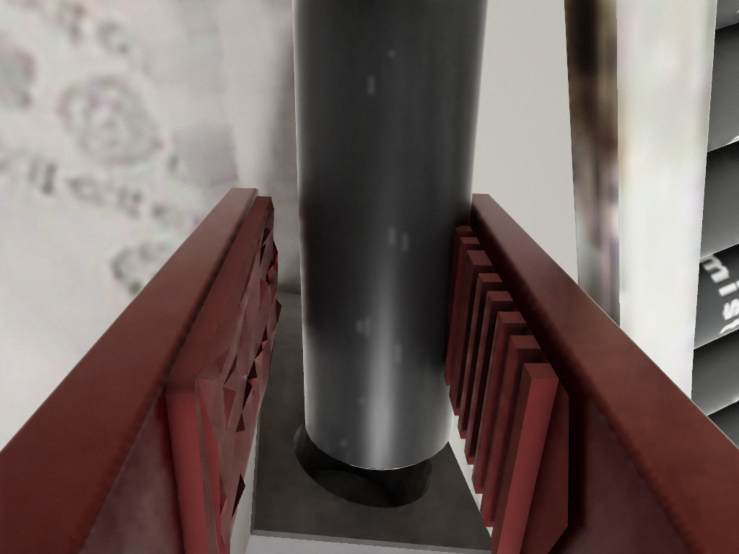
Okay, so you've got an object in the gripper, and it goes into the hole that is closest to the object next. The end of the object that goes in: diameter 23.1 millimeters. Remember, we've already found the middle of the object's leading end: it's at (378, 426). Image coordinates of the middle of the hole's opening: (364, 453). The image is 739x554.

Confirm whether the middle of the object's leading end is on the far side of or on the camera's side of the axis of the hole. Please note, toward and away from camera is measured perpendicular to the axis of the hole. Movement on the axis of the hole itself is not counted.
Camera's side
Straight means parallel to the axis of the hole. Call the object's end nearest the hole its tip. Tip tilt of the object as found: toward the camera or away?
As found, the tip is tilted 4.6° away from the camera.
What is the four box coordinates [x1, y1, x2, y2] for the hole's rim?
[294, 410, 432, 507]
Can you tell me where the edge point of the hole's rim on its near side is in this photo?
(348, 500)
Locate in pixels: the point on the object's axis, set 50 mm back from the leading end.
(388, 96)
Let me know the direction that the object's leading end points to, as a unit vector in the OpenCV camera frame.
[-0.02, 0.93, 0.36]
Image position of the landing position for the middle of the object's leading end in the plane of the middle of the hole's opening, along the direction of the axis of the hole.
(363, 474)
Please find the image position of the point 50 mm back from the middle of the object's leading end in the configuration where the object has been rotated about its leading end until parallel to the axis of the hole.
(482, 110)
